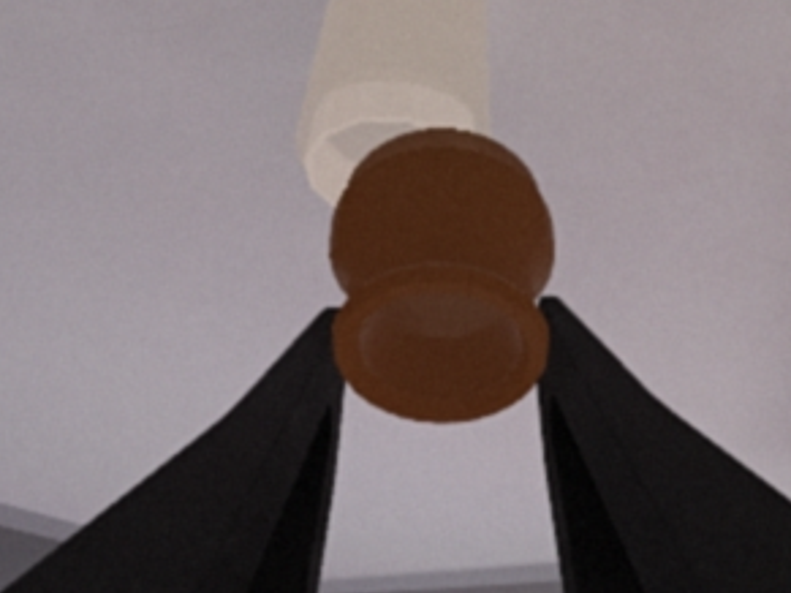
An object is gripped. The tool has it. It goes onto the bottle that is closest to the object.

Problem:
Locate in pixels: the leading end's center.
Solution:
(441, 212)
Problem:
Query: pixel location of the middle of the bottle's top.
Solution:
(390, 174)
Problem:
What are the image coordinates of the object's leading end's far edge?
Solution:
(435, 284)
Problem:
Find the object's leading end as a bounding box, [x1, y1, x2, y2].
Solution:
[343, 128, 541, 283]
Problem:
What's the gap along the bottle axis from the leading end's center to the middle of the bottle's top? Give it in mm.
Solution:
7.5 mm
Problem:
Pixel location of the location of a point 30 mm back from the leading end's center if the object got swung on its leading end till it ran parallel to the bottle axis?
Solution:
(437, 365)
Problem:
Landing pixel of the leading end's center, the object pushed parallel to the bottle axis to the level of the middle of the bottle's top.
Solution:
(442, 181)
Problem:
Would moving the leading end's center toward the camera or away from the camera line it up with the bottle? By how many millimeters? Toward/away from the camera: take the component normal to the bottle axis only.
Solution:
Toward, 1.1 mm
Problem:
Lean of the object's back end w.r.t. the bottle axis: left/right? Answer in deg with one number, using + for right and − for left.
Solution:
0
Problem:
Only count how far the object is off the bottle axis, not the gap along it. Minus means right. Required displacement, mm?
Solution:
10.6 mm
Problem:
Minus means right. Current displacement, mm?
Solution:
-10.6 mm
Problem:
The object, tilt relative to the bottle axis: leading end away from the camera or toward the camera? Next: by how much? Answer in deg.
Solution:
Away, 15 deg
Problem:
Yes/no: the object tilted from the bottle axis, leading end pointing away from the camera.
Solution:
Yes
